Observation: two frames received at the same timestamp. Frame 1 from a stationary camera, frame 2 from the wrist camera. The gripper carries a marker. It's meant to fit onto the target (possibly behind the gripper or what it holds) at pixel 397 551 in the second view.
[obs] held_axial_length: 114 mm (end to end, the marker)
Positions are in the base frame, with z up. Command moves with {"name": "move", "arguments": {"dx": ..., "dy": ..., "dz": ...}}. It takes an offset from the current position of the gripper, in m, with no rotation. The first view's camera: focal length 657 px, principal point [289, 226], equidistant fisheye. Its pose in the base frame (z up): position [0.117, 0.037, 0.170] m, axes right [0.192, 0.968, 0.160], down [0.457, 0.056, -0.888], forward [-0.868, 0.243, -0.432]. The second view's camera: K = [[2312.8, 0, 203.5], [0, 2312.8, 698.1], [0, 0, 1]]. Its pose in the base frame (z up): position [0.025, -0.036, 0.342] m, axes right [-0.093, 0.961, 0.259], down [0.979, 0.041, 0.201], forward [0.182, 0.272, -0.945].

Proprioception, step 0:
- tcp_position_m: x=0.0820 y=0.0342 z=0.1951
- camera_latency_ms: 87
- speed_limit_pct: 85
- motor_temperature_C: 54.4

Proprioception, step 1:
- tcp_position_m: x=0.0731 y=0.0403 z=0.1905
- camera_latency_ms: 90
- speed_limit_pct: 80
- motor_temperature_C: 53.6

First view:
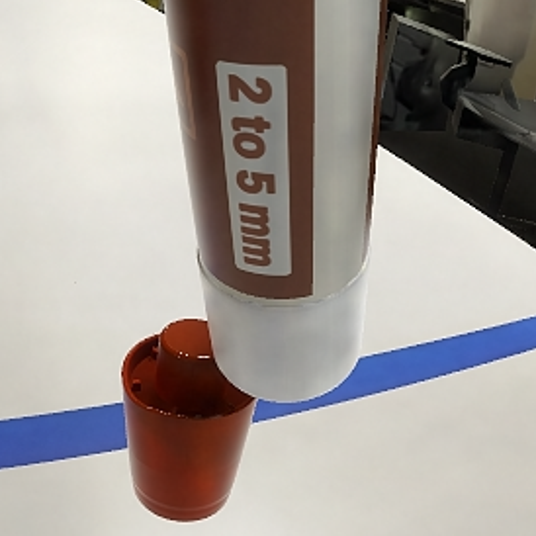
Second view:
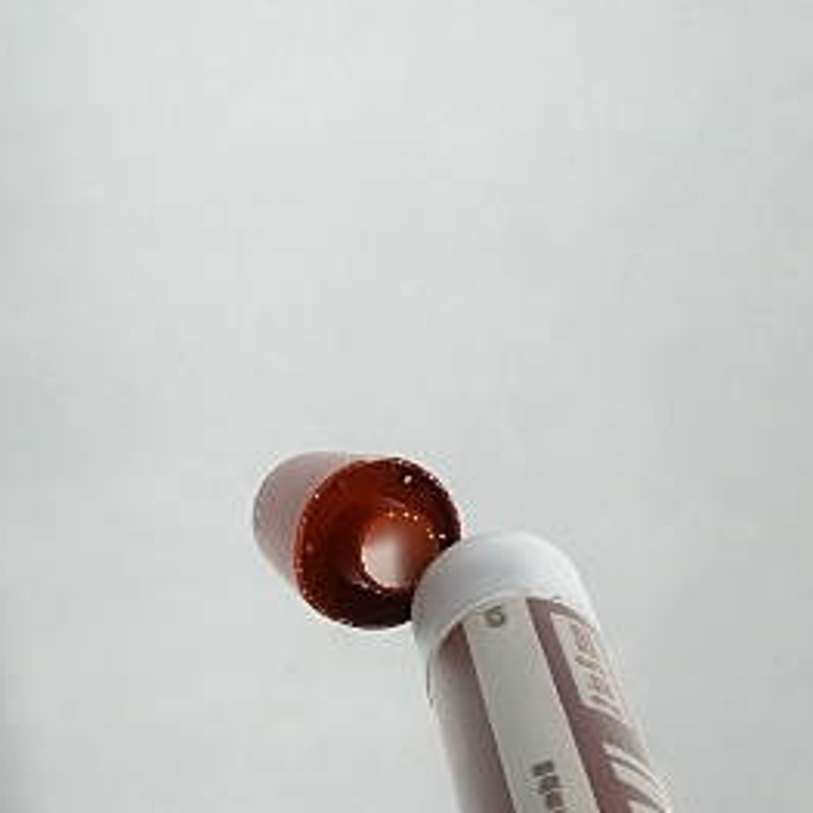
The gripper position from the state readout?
x=0.0731 y=0.0403 z=0.1905
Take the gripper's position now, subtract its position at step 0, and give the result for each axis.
x=-0.0089 y=0.0061 z=-0.0046
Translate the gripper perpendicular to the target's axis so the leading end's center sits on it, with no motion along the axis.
{"name": "move", "arguments": {"dx": -0.0050, "dy": -0.0102, "dz": 0.0000}}
